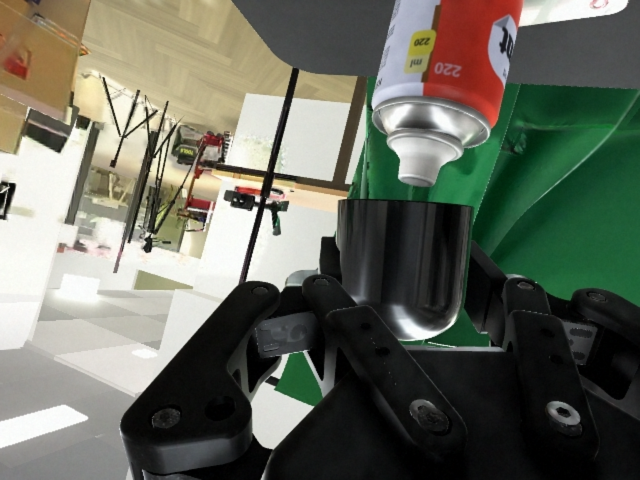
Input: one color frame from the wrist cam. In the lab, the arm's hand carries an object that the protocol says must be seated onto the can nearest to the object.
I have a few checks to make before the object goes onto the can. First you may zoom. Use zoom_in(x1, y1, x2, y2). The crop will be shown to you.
zoom_in(280, 100, 530, 350)
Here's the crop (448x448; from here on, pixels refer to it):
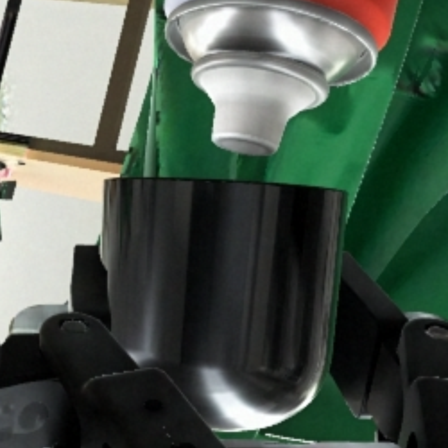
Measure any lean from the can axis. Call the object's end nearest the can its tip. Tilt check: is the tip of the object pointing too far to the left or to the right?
left
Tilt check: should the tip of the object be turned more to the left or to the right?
right
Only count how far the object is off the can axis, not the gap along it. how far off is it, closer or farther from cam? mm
closer, 9.2 mm
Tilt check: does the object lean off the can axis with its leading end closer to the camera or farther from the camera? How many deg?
8° closer
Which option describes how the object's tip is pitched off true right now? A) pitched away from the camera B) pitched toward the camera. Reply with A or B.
B
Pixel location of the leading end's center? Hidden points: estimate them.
(221, 186)
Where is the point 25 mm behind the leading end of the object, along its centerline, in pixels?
(213, 296)
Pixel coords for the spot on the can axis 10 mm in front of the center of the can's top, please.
(233, 188)
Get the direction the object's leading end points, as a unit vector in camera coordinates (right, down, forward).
[0.06, -1.00, -0.05]
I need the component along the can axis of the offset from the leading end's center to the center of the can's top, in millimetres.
12.0
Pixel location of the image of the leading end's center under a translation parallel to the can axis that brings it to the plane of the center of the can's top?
(233, 135)
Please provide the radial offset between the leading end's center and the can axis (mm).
9.6
